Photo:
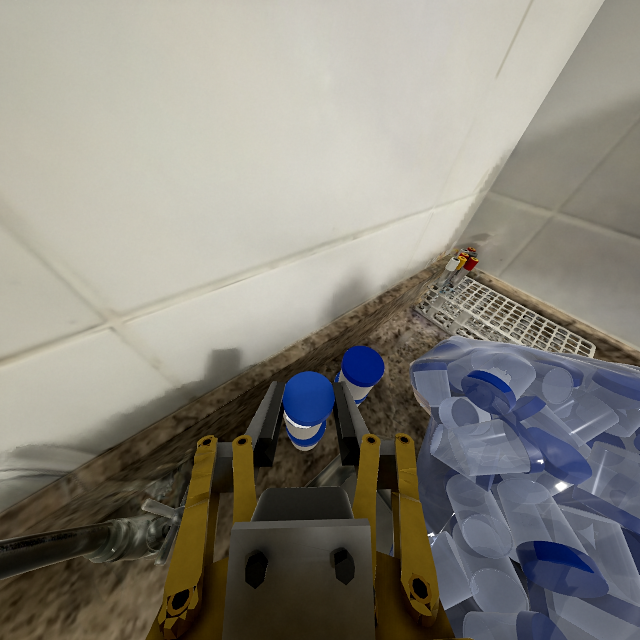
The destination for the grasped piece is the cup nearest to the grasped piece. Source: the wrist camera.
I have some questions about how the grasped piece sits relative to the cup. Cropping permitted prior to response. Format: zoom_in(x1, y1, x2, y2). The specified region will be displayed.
zoom_in(260, 360, 360, 460)
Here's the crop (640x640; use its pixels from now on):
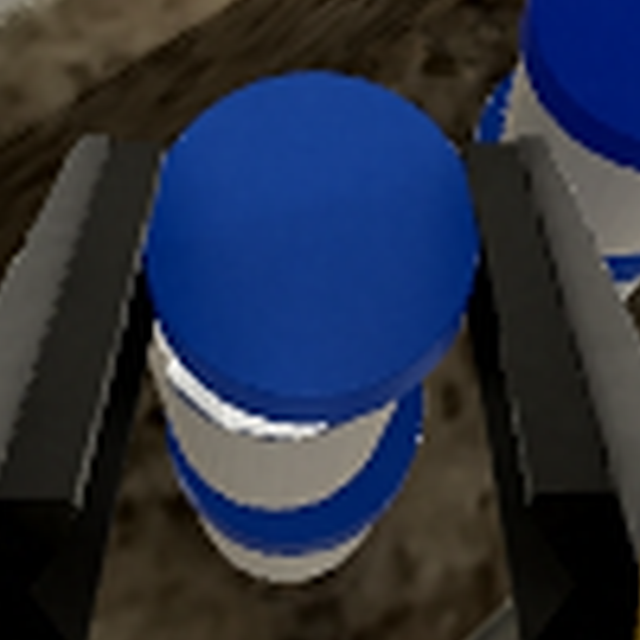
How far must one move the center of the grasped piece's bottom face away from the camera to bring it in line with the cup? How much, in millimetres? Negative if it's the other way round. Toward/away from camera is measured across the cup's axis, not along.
-0.6
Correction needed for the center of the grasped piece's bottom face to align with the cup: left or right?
Left
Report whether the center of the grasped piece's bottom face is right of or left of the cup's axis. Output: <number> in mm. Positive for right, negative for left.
3.4
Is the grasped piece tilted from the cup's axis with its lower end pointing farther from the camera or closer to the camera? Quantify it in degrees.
Closer, 3°
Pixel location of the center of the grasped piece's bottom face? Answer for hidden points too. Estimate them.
(311, 251)
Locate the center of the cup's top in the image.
(285, 278)
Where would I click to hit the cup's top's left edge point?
(148, 270)
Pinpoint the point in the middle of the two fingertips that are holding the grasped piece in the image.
(314, 201)
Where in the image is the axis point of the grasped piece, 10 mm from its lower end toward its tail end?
(312, 220)
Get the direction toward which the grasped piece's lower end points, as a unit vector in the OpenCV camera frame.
[-0.05, 0.70, 0.72]
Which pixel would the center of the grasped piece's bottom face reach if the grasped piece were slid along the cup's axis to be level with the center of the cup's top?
(309, 275)
